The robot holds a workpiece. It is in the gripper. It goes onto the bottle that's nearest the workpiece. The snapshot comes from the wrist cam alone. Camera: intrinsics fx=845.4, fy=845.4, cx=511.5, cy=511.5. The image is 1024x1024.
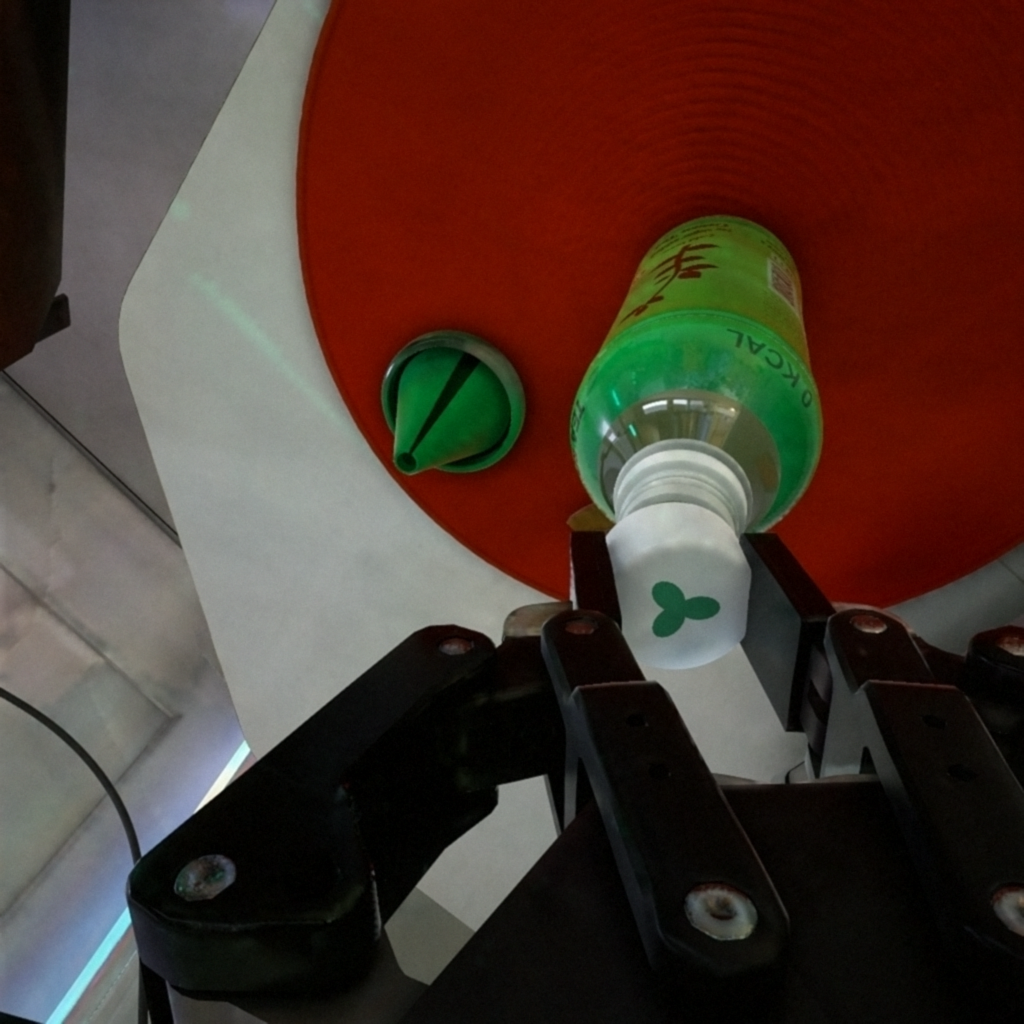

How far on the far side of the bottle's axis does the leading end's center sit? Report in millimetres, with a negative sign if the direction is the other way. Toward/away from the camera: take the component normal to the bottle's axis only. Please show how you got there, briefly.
Leading end at (667, 565), bottle at (675, 543)
Gap along the axis ≈ 11.5 mm
Pushed straight on, it lands at (672, 537)
Its miss has a component of 5.6 px to the near side
Scale that way ≈ 3.86 px/mm
Offset = 5.6 / 3.86 = 1.5 mm
=> -1.5
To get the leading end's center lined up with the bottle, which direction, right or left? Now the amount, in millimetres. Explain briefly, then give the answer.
Leading end at (667, 565), bottle at (675, 543)
Gap along the axis ≈ 11.5 mm
Pushed straight on, it lands at (672, 537)
Its miss has a component of 3.5 px left
Scale that way ≈ 4.62 px/mm
Offset = 3.5 / 4.62 = 0.8 mm
=> right, 0.8 mm
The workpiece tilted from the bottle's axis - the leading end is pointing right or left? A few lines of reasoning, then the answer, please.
Leading end at (667, 565)
10 mm back along its center line: (675, 591)
If it were straight, that would be at (663, 592)
The difference has a component of 11.7 px right
At about 5.13 px/mm, that's 11.7 / 5.13 = 2.3 mm
Its rear end leans asin(2.3 / 10) = 13° that way, so its leading end points left
=> left
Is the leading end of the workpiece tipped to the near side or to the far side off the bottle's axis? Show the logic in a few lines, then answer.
Leading end at (667, 565)
10 mm back along its center line: (675, 591)
If it were straight, that would be at (663, 592)
The difference has a component of 2.8 px to the near side
At about 4.13 px/mm, that's 2.8 / 4.13 = 0.7 mm
Its rear end leans asin(0.7 / 10) = 4° that way, so its leading end points to the far side
=> far side
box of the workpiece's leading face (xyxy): [594, 500, 741, 626]
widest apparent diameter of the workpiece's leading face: 148 px
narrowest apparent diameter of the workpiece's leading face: 124 px
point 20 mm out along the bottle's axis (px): (666, 595)
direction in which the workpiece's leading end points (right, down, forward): [0.01, -0.45, 0.89]
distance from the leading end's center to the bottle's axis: 1.6 mm
